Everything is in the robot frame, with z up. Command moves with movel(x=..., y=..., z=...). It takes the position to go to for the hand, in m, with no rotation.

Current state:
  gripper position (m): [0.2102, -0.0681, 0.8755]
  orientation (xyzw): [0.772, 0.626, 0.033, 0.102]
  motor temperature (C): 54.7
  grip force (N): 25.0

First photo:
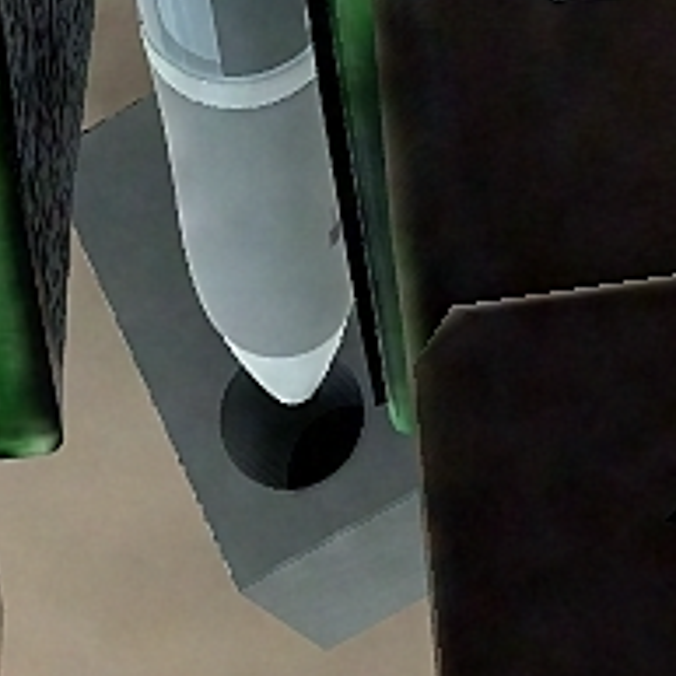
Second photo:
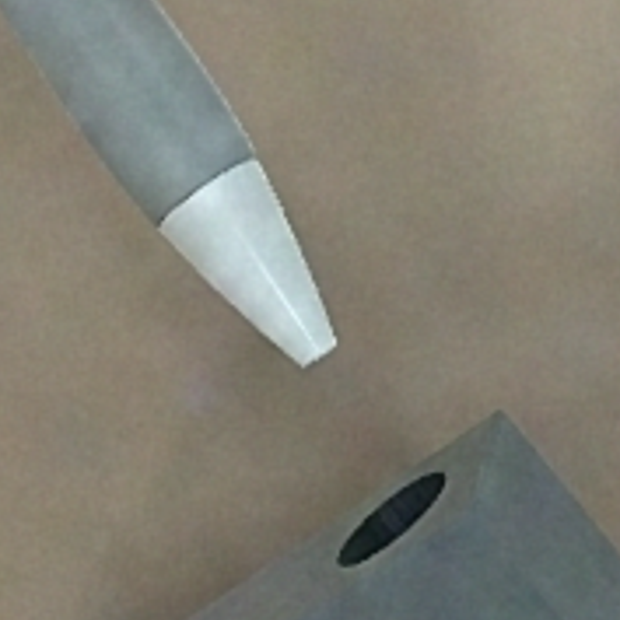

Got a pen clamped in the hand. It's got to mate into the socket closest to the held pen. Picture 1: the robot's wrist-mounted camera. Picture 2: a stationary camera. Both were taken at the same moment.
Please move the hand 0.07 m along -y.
movel(x=0.2102, y=-0.1381, z=0.8755)
